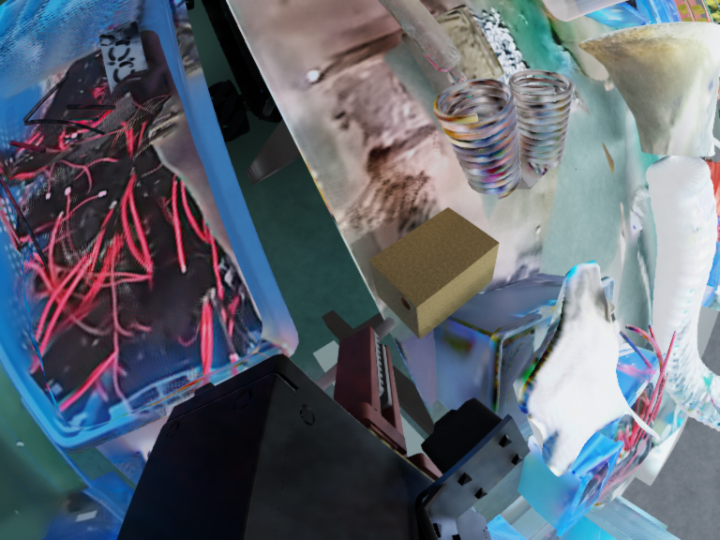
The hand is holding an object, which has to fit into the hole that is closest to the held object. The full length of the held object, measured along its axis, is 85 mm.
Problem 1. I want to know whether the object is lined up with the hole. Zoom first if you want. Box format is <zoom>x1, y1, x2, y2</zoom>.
<zoom>350, 270, 450, 370</zoom>
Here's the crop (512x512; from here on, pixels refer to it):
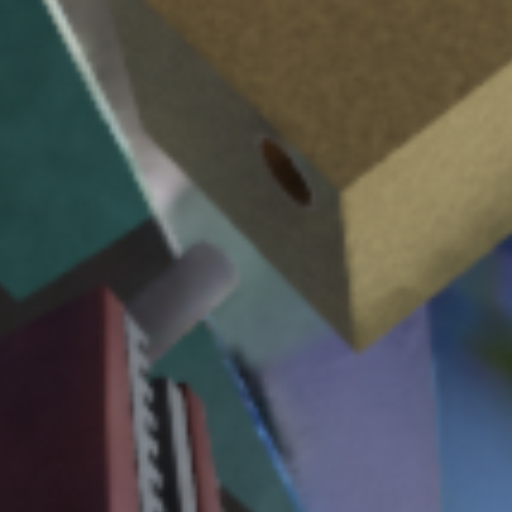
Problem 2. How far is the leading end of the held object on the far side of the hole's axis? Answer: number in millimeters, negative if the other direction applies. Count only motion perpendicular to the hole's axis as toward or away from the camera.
3.6
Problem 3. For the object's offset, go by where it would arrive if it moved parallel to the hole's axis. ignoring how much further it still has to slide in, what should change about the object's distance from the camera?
make it closer
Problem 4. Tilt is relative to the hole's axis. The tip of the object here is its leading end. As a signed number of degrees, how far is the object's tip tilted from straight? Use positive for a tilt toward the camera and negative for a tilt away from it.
+7°
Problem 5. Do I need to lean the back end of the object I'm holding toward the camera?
Yes.
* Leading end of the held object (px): (226, 254)
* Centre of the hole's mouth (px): (285, 173)
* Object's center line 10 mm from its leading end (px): (155, 319)
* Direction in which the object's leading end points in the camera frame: [0.74, -0.66, 0.14]
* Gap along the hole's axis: 9.3 mm
